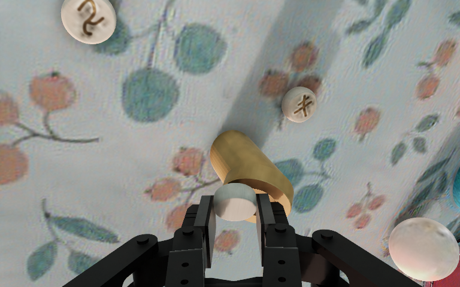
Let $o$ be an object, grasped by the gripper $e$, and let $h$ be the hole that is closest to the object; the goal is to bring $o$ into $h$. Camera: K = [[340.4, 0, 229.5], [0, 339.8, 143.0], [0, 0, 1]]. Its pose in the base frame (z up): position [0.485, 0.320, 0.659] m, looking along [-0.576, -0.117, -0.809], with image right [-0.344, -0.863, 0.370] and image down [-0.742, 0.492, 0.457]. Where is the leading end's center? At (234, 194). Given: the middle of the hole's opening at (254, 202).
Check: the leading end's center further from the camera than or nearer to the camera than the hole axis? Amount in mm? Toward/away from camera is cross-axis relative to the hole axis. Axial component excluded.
nearer, 9.1 mm
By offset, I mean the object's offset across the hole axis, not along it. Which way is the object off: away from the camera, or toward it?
toward
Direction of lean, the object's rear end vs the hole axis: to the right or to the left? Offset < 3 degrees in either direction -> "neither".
right
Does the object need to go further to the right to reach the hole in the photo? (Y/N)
Y
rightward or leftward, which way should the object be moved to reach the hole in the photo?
rightward
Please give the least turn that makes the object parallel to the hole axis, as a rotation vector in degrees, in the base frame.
[-14, 5, -5]
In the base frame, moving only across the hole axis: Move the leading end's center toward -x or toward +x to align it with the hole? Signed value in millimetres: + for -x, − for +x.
13.9
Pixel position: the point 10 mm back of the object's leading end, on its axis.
(235, 210)
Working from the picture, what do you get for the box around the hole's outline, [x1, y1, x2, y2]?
[233, 188, 276, 216]
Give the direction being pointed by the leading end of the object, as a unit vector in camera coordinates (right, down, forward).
[-0.02, -0.71, 0.71]
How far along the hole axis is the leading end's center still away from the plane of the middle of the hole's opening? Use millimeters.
5.6 mm
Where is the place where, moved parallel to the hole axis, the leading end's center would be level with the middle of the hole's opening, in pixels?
(237, 187)
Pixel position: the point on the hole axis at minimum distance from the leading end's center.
(252, 210)
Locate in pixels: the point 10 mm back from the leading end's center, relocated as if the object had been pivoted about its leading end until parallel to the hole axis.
(230, 209)
